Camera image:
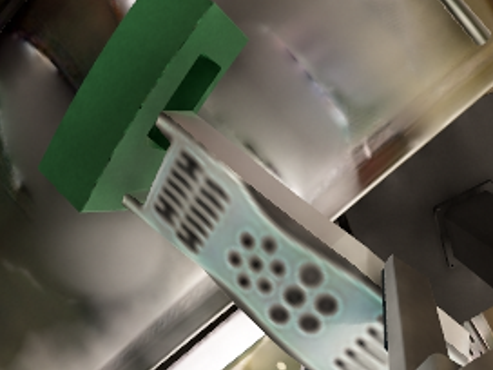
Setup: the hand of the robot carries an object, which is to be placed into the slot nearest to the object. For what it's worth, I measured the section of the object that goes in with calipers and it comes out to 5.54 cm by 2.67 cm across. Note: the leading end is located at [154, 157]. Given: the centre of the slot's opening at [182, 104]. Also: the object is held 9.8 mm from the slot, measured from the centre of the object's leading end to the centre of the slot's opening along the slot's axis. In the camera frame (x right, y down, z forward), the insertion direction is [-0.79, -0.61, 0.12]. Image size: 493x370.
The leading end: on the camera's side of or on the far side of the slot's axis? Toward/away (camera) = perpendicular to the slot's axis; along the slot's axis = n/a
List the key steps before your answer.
Leading end at [154, 157], slot at [182, 104]
Gap along the axis ≈ 9.8 mm
Pushed straight in, it lands at [141, 146]
Its miss has a component of 6.2 px towards the camera
Scale that way ≈ 0.96 px/mm
Offset = 6.2 / 0.96 = 6.5 mm
=> camera's side
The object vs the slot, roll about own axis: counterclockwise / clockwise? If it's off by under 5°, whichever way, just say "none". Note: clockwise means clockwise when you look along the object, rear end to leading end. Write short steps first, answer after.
Across its leading end, its midline runs from [134, 200] to [176, 110]
Matched to the slot, that would run from [126, 201] to [184, 111]
So it's rolled about 15° counterclockwise
=> counterclockwise
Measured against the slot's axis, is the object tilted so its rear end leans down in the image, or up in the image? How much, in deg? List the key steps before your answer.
Leading end at [154, 157]
50 mm back along its center line: [226, 219]
If it were straight, that would be at [227, 217]
The difference has a component of 2.2 px down in the image
At about 2.15 px/mm, that's 2.2 / 2.15 = 1.0 mm
Its rear end leans asin(1.0 / 50) = 1° that way, so its leading end points up in the image
=> down, 1°
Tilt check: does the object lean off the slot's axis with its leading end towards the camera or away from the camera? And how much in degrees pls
0°
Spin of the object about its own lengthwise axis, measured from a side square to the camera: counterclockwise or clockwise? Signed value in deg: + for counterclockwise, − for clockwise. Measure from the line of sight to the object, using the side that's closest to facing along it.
30
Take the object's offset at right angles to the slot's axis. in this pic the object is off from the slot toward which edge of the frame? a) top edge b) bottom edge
b
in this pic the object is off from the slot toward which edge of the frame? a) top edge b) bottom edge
b
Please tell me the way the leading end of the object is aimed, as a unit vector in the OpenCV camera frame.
[-0.77, -0.62, 0.13]
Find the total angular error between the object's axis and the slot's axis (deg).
1°
